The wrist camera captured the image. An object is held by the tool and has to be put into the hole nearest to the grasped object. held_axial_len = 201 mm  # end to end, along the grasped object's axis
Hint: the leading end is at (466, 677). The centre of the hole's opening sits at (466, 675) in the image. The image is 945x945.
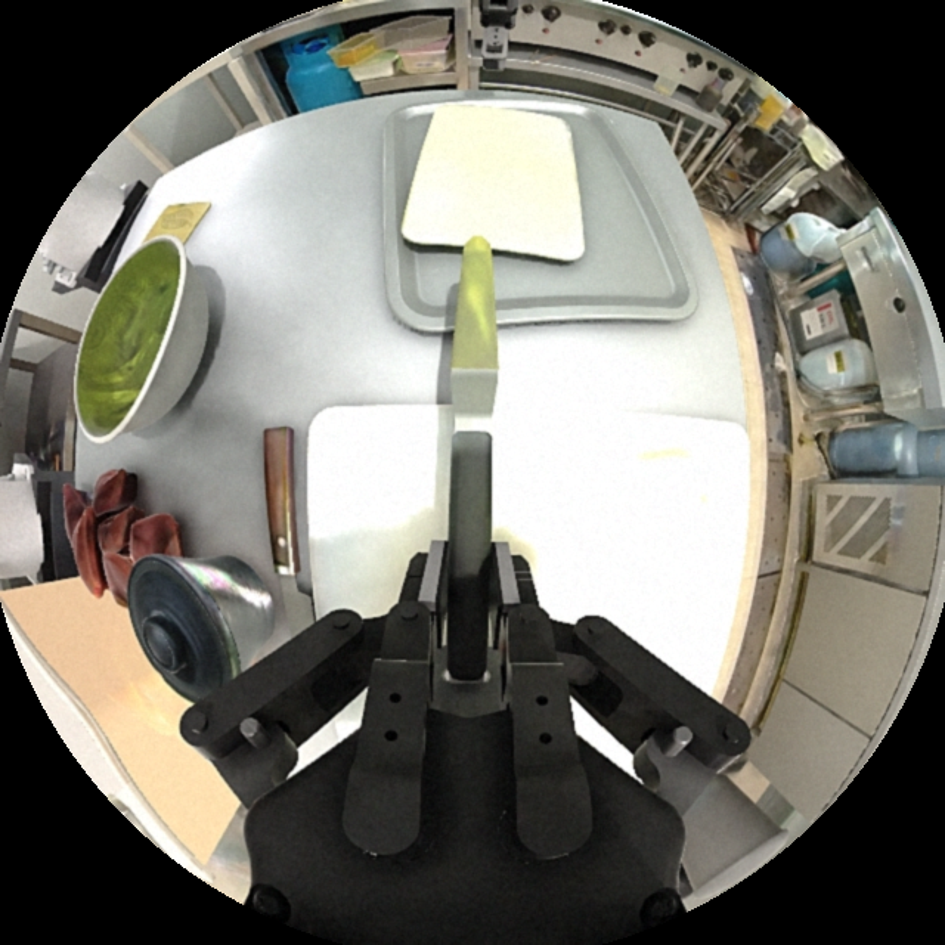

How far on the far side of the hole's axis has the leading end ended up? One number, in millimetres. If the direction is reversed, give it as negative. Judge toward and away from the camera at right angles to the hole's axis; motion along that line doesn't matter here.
-4
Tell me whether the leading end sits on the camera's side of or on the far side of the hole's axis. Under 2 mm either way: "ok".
camera's side
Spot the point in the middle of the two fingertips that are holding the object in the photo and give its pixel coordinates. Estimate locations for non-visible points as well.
(468, 571)
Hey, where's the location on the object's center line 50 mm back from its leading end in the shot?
(468, 570)
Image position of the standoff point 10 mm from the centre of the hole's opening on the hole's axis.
(466, 657)
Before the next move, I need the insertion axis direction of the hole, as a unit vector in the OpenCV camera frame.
[-0.02, 1.00, 0.00]
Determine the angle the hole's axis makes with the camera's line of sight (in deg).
55°
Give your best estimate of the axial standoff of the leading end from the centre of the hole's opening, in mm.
2 mm
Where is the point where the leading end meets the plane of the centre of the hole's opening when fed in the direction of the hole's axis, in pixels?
(466, 680)
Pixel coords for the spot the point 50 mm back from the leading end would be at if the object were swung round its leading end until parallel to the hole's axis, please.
(468, 569)
